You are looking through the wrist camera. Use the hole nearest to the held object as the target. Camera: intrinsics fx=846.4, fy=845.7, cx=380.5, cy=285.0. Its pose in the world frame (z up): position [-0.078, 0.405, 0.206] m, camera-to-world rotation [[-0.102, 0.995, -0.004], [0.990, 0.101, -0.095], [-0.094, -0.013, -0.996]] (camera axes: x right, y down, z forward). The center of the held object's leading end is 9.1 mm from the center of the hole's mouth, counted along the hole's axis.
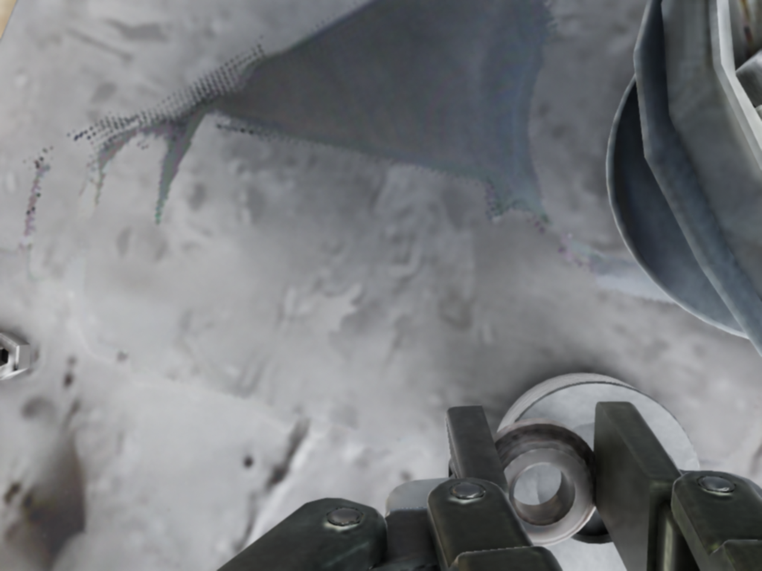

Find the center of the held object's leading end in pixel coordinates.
(533, 477)
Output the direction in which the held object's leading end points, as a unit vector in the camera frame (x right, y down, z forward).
[0.00, -0.08, 1.00]
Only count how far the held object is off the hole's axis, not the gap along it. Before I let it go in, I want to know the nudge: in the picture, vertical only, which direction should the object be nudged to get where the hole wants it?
Down
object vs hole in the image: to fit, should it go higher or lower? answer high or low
low
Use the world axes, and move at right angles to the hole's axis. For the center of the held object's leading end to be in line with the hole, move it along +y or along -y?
+y
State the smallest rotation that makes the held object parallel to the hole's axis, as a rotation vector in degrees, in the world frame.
[6, -5, 0]
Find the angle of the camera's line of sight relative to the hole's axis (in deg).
15
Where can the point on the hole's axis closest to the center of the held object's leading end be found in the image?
(604, 492)
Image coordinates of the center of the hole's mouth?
(597, 483)
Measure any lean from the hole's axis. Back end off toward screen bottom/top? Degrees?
Toward screen bottom, 6°
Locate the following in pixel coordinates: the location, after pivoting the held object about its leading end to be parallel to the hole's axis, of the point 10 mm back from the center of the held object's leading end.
(538, 488)
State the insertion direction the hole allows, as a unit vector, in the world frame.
[0.00, 0.00, -1.00]
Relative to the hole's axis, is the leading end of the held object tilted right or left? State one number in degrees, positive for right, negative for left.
-5
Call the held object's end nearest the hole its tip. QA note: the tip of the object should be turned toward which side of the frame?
Right
